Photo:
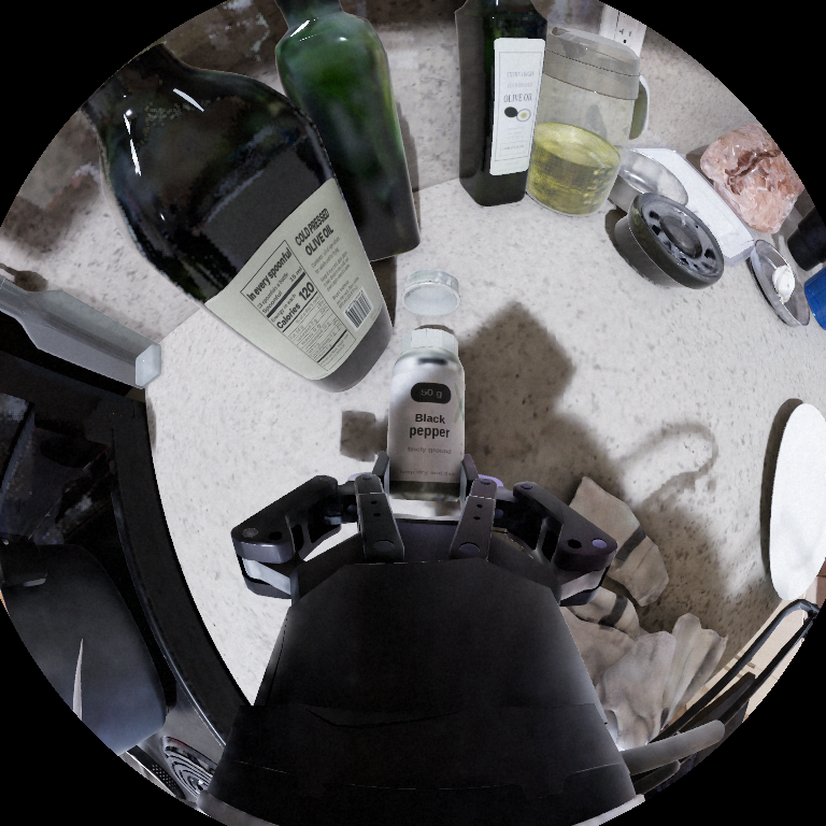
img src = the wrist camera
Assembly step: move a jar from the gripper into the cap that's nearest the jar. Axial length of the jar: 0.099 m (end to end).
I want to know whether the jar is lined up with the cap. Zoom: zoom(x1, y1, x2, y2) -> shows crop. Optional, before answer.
zoom(230, 180, 630, 580)
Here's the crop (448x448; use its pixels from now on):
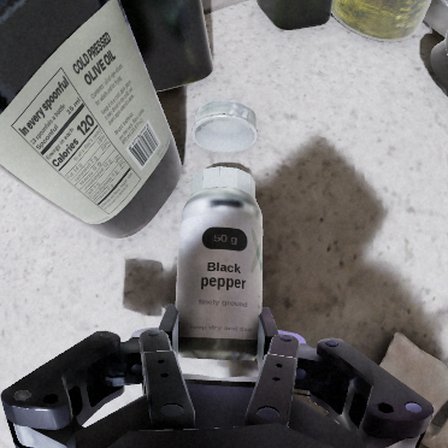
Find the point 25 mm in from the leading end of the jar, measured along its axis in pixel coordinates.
(221, 222)
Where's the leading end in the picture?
(223, 182)
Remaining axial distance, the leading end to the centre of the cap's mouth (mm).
36.6 mm
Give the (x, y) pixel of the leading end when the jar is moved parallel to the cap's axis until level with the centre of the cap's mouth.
(224, 131)
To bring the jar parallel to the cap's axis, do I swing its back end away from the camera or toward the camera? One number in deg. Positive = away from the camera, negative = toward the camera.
+1
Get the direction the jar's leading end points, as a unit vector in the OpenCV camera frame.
[0.05, -0.96, 0.26]
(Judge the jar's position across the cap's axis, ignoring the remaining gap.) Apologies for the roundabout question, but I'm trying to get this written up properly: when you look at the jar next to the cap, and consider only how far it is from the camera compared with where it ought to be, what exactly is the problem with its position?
It's too close to the camera
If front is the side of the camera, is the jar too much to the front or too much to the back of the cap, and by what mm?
Too much to the front, 4.5 mm.
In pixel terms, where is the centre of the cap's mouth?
(224, 135)
